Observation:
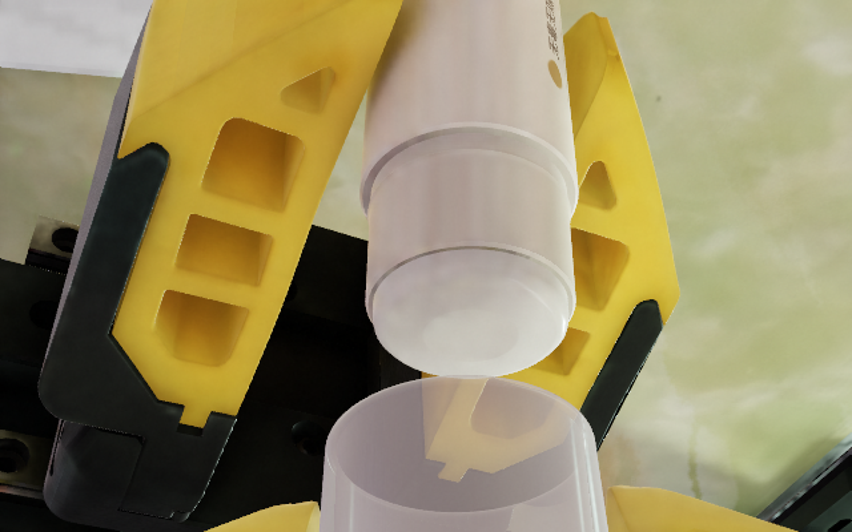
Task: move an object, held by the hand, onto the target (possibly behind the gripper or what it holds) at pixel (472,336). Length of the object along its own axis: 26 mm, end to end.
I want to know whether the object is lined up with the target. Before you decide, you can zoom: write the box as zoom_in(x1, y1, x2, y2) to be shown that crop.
zoom_in(170, 42, 660, 532)
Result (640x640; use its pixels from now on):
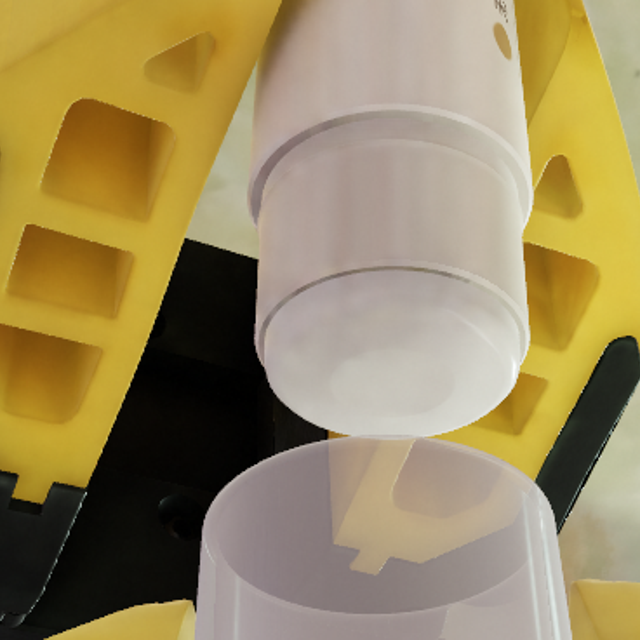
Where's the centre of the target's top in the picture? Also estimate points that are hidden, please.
(394, 384)
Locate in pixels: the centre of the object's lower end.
(378, 534)
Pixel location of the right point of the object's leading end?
(554, 528)
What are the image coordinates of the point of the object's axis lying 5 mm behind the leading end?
(380, 595)
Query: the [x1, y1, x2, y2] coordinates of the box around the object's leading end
[202, 431, 553, 618]
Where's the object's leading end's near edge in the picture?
(373, 431)
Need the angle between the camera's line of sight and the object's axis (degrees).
59°
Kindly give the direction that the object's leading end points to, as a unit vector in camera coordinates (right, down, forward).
[-0.01, -0.75, 0.66]
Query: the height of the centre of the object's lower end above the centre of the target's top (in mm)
14.1 mm
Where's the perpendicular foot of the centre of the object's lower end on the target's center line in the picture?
(401, 545)
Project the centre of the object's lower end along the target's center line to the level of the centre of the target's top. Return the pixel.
(373, 372)
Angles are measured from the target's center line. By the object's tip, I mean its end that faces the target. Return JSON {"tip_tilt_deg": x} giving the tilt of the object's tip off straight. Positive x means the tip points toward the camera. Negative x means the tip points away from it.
{"tip_tilt_deg": -5}
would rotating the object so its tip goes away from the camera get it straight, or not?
no
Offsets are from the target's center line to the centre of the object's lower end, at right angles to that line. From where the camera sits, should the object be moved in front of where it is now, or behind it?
behind
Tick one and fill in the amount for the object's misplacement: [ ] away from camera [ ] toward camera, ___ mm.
Toward camera, 1.9 mm
